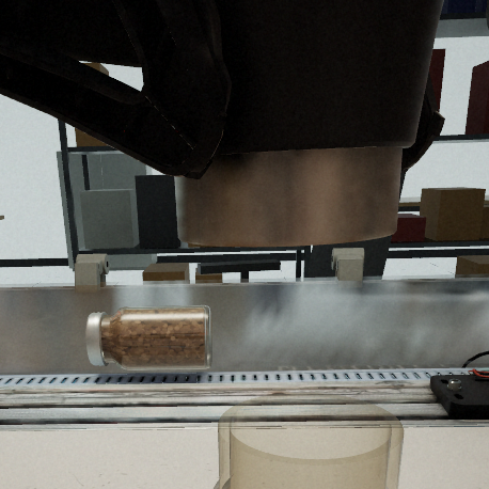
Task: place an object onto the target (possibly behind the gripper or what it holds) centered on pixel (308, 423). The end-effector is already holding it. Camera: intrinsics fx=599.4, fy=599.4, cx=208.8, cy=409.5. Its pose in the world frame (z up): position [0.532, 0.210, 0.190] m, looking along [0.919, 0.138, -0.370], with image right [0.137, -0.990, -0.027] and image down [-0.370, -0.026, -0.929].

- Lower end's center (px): (285, 233)
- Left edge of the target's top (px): (217, 420)
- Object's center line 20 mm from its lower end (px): (285, 133)
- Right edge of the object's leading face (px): (395, 230)
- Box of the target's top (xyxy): [217, 392, 404, 465]
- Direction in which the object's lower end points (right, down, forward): [0.04, 0.93, 0.37]
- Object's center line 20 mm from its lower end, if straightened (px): (286, 133)
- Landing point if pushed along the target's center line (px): (281, 400)
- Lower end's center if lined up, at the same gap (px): (315, 240)
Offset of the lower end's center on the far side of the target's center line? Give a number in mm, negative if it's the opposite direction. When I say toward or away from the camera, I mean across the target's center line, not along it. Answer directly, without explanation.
14.1
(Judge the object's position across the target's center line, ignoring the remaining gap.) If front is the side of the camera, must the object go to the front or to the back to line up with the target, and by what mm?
To the front, 14.1 mm.
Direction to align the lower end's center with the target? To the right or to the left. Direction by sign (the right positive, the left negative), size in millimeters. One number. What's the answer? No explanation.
6.3
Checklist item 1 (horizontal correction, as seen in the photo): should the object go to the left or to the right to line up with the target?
Right
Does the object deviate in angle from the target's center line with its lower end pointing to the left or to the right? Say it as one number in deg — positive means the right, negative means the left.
1
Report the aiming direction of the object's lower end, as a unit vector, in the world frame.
[0.00, -0.02, -1.00]
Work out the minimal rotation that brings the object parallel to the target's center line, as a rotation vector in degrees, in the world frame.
[1, 0, 0]
